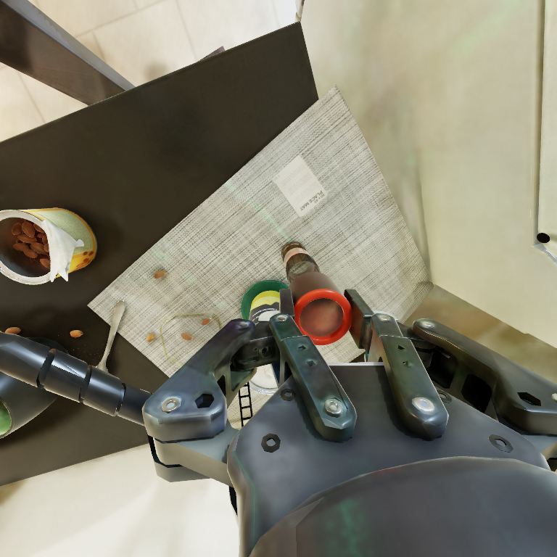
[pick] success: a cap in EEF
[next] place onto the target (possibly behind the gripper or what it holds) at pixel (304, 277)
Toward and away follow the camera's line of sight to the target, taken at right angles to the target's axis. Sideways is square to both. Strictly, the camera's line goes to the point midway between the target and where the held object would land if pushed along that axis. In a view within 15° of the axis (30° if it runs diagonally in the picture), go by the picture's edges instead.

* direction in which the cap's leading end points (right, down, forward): [-0.01, -0.32, 0.95]
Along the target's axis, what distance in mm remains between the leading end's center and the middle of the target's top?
Unclear from this far: about 42 to 67 mm. A closer look would settle it.
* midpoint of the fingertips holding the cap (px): x=315, y=301
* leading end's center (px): x=312, y=296
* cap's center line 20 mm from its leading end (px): x=316, y=308
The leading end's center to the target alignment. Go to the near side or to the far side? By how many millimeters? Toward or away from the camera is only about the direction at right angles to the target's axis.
4 mm to the far side
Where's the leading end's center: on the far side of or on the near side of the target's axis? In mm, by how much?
4 mm to the near side
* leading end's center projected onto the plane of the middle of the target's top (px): x=303, y=273
